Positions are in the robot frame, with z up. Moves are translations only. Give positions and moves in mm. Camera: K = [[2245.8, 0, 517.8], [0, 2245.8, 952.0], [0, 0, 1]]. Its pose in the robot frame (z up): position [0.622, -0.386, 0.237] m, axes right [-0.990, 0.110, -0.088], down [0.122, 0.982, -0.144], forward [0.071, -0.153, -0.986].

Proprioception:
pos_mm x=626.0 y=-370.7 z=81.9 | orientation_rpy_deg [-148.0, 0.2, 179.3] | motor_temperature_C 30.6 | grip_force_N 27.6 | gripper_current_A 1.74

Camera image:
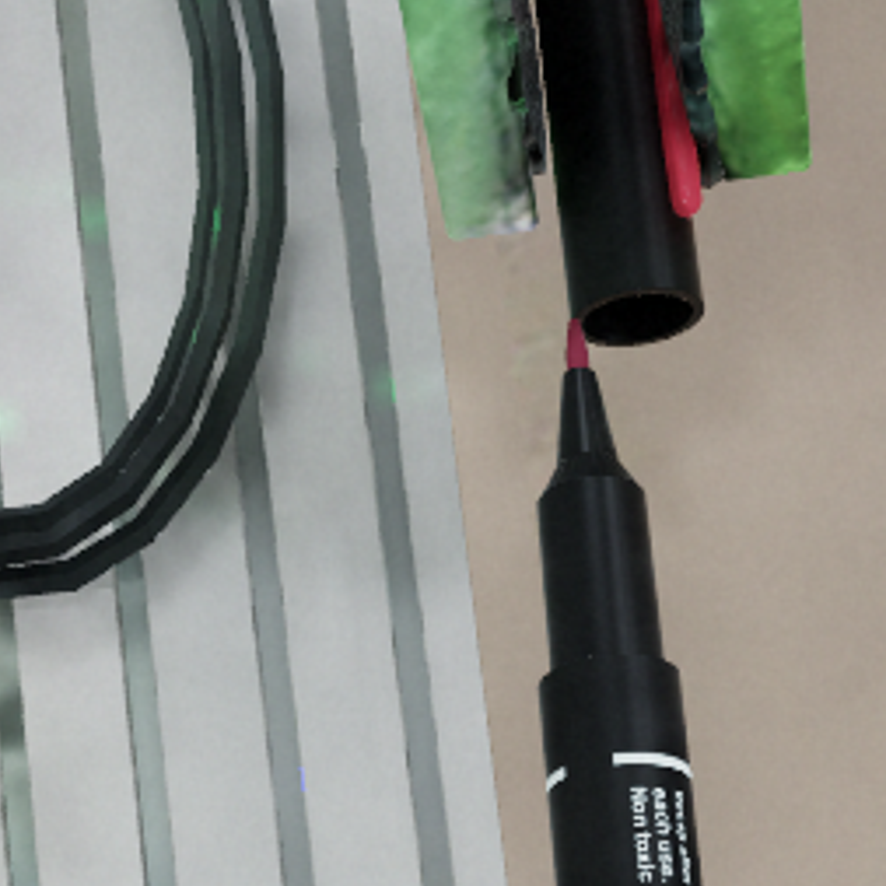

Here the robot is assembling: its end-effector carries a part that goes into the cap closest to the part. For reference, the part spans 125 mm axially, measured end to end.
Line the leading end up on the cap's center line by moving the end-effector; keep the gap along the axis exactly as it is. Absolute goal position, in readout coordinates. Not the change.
x=620.9 y=-370.7 z=79.4

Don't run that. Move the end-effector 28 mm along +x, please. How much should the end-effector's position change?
x=28.0 y=0.0 z=0.0
